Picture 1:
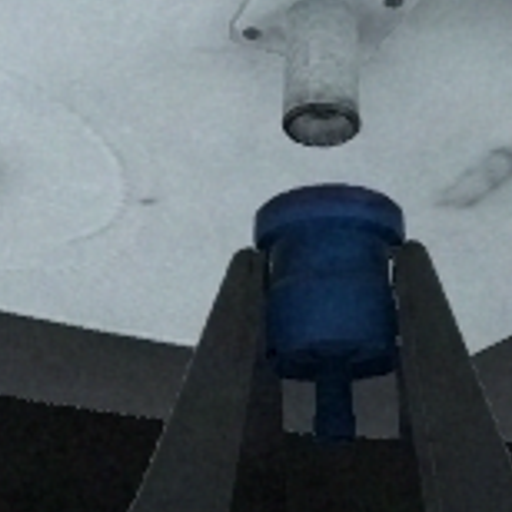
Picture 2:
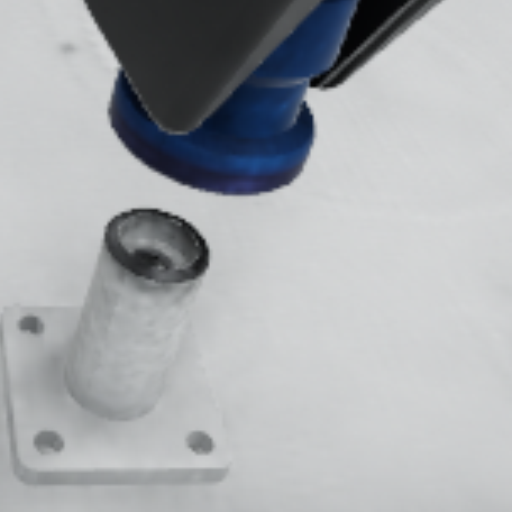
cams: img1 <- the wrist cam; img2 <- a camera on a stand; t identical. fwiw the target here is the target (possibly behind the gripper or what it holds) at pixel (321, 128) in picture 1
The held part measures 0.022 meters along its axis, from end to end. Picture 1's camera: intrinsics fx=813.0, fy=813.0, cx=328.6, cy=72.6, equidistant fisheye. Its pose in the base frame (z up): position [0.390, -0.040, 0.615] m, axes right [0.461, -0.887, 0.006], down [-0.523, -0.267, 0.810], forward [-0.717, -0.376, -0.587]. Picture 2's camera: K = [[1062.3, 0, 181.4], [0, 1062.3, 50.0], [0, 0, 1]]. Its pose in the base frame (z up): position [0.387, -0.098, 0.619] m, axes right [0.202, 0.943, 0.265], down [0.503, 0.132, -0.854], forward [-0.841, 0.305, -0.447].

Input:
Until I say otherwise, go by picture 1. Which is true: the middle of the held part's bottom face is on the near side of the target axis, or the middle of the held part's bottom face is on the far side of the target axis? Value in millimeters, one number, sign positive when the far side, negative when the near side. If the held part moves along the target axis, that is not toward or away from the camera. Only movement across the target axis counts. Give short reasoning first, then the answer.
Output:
Picture 1: leading end at (328, 216), target at (321, 128)
Picture 2: leading end at (206, 135), target at (159, 240)
Let g be the gap along the axis, d the offset away from picture 1's camera, and s the offset to the right in picture 1
s ≈ 0.7 mm
In picture 1 it looks 8.5 mm out along the axis: 0.85 g + 0.53 d = 8.5
In picture 2 it looks 0.8 mm across the axis (right is positive): -0.76 d - 0.65 s = 0.8
Solving: g = 11.0 mm, d = -1.7 mm
Answer: -1.7

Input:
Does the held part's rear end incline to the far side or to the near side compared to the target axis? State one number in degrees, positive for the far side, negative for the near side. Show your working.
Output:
Leading end at (328, 216)
20 mm back along its center line: (334, 420)
If it were straight, that would be at (330, 420)
The difference has a component of 0.1 px to the near side
At about 2.22 px/mm, that's 0.1 / 2.22 = 0.0 mm
Its rear end leans asin(0.0 / 20) = 0° that way
Answer: 0
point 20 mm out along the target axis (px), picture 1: (321, 309)
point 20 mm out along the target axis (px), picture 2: (233, 13)
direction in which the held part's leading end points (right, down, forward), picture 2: [-0.25, 0.85, 0.46]
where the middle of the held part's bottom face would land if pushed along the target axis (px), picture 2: (165, 256)
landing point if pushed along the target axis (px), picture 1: (328, 120)
